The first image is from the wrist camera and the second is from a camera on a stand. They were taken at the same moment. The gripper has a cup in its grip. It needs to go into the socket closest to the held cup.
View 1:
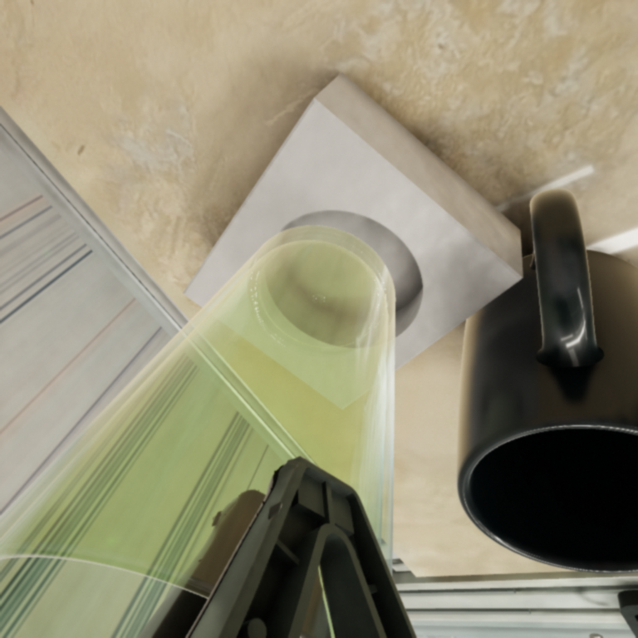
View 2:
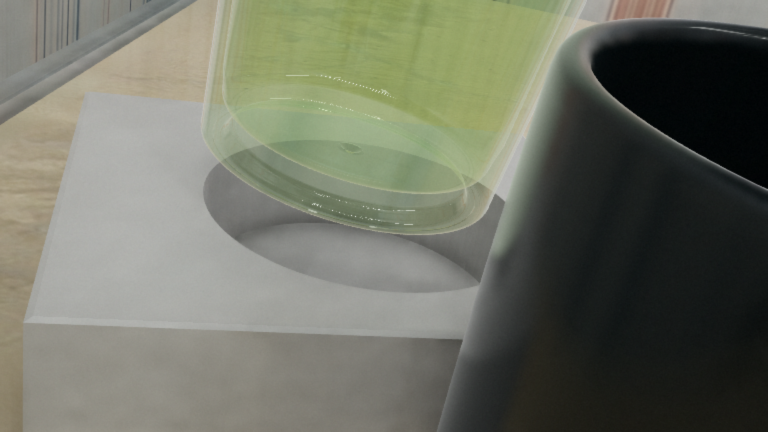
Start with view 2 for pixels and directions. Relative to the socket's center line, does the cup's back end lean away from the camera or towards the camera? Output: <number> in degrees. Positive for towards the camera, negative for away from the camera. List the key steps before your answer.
Leading end at (346, 162)
20 mm back along its center line: (373, 72)
If it were straight, that would be at (362, 70)
The difference has a component of 0.5 px away from the camera
At about 1.51 px/mm, that's 0.5 / 1.51 = 0.3 mm
Its back end leans asin(0.3 / 20) = 1° that way, so its leading end points towards the camera
=> -1
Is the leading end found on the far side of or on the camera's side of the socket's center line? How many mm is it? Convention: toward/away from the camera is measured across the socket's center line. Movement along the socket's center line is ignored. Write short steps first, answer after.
View 2: leading end at (346, 162), socket at (367, 205)
View 1: leading end at (320, 294), socket at (340, 285)
Let g be the gap along the axis, d the offset away from view 2's camera, and s the offset to the right in view 2
s ≈ -5.8 mm
In view 2 it looks 8.0 mm out along the axis: 0.9 g + 0.43 d + 0.01 s = 8.0
In view 1 it looks -6.1 mm across the axis (right is positive): -0.86 d + 0.51 s = -6.1
Solving: g = 7.2 mm, d = 3.7 mm
=> far side, 3.7 mm
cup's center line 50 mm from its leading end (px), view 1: (288, 370)
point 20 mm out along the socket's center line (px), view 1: (327, 313)
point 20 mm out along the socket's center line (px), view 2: (384, 115)
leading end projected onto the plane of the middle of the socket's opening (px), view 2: (341, 193)
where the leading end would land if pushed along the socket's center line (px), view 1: (325, 285)
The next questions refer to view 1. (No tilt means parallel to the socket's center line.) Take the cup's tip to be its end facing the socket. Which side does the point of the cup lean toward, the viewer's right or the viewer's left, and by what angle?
The viewer's left, 2°
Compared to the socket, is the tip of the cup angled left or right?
Left.
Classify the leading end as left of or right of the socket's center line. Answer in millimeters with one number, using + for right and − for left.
-6.0
